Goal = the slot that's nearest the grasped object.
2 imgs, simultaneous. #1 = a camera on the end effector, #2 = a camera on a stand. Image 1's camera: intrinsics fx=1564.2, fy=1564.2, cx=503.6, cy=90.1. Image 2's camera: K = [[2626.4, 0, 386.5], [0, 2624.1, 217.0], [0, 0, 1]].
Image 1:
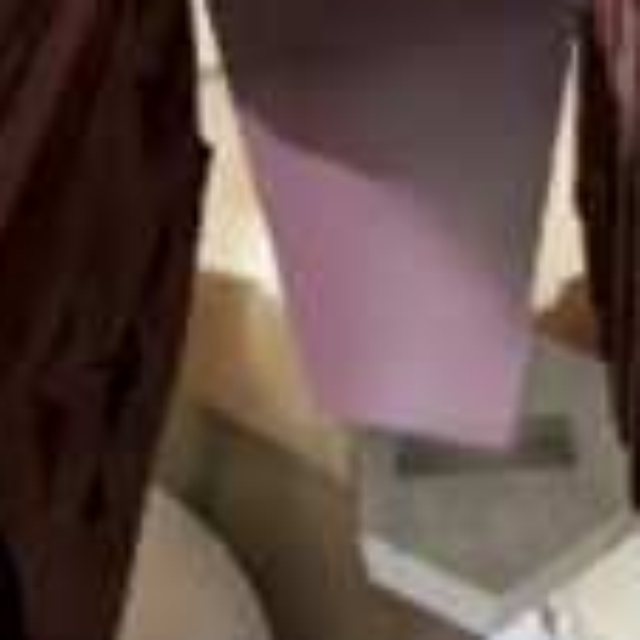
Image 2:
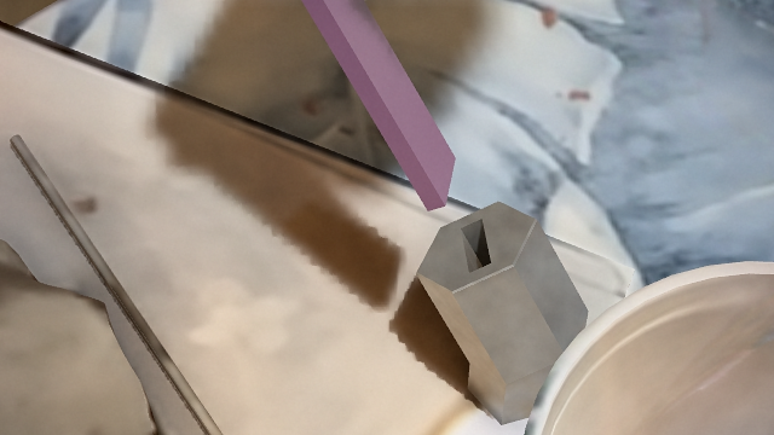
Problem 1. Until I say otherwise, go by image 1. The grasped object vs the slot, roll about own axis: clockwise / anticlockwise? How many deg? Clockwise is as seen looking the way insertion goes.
Clockwise, 15°
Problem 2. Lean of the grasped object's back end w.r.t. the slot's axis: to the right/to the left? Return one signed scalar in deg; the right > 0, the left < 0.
0
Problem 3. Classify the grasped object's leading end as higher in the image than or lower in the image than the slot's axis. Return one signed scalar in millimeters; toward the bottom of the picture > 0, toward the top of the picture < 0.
2.4
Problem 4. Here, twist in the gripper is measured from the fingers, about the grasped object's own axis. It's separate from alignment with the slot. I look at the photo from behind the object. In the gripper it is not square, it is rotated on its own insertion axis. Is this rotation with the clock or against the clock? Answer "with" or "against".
with
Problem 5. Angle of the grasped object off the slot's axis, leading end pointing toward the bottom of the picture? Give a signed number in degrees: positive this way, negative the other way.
0
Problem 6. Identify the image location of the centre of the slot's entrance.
(486, 445)
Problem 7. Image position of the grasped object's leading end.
(416, 407)
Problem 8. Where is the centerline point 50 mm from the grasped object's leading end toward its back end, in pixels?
(407, 223)
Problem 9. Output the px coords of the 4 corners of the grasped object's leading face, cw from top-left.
(326, 365), (516, 401), (507, 450), (315, 413)
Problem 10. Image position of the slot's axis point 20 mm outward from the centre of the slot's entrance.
(490, 400)
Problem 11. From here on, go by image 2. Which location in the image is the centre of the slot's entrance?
(475, 245)
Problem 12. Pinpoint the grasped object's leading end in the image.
(441, 184)
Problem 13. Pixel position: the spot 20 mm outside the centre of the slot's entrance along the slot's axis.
(443, 189)
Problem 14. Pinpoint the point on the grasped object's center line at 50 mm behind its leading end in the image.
(352, 33)
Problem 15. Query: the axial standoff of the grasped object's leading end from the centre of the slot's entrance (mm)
26.4 mm
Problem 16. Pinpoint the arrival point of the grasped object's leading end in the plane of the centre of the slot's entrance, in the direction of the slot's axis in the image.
(485, 259)
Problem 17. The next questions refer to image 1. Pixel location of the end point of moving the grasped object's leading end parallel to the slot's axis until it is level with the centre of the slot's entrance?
(420, 465)
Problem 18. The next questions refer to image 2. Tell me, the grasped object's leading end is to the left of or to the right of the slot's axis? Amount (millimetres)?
Right, 0.4 mm
